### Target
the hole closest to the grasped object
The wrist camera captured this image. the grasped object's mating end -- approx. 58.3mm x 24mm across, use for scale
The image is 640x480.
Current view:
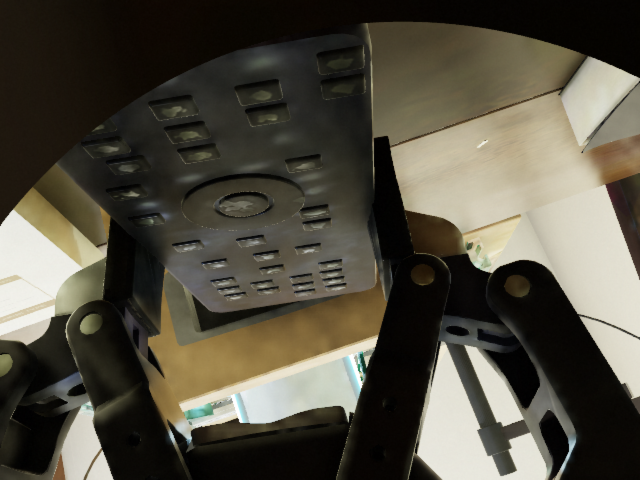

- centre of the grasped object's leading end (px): [290, 273]
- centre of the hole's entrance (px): [264, 278]
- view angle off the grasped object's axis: 19.3°
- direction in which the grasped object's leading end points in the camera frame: [0.09, 0.35, 0.93]
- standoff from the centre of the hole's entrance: 10.0 mm
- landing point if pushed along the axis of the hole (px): [292, 281]
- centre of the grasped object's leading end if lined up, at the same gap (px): [261, 270]
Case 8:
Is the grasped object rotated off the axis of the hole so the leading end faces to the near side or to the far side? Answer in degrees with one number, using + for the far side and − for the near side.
-1.2
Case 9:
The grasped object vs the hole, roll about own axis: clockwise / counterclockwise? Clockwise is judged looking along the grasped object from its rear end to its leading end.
clockwise
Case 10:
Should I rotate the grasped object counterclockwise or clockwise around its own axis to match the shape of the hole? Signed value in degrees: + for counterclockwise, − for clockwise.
10.6
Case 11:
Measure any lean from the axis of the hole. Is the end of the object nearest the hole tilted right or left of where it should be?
right
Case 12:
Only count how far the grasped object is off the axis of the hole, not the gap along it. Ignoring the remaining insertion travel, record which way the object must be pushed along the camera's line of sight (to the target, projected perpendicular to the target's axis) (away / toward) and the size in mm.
Away, 4.6 mm
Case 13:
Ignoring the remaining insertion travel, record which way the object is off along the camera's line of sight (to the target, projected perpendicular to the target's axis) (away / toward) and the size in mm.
Toward, 4.6 mm
